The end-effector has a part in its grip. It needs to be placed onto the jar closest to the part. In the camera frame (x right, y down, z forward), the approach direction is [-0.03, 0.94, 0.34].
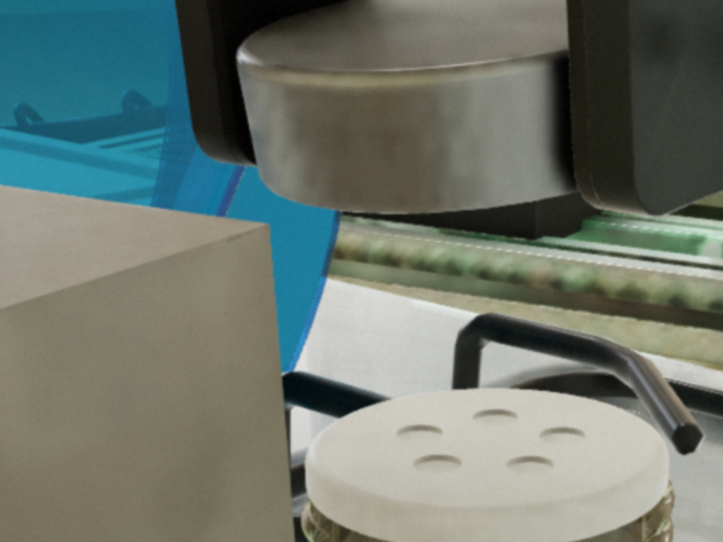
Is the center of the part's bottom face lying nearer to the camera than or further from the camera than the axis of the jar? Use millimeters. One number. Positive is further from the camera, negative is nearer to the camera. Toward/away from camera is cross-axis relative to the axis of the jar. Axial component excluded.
+2.3
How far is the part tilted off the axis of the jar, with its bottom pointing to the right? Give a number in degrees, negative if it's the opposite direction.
+7
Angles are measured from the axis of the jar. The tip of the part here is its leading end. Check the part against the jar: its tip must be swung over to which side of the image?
Left
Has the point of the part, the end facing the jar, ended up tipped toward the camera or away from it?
Away from it
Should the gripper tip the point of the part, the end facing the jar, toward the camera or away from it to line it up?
Toward the camera
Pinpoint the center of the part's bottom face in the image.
[478, 146]
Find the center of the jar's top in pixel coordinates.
[489, 441]
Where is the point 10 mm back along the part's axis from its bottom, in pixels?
[464, 50]
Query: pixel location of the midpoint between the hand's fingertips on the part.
[468, 190]
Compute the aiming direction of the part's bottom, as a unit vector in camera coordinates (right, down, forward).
[0.08, 0.90, 0.44]
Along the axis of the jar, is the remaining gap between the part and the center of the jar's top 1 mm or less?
No
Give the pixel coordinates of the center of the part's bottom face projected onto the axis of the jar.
[486, 150]
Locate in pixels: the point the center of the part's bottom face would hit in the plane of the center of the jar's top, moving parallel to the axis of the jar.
[481, 434]
